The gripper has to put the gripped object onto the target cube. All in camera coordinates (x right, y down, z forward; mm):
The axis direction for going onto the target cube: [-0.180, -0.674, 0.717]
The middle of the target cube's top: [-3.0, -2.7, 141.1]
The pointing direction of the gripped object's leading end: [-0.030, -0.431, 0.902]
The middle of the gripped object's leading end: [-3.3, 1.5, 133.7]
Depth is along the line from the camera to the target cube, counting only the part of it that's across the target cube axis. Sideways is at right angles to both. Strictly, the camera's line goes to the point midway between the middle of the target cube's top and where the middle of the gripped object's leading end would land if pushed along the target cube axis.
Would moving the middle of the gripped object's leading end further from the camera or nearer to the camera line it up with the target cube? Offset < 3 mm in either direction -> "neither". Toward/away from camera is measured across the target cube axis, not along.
neither
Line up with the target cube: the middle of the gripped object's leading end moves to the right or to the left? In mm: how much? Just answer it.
right, 1 mm
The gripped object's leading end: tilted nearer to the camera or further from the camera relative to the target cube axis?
further
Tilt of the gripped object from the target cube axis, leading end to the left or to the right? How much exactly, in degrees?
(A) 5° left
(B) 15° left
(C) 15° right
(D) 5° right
D
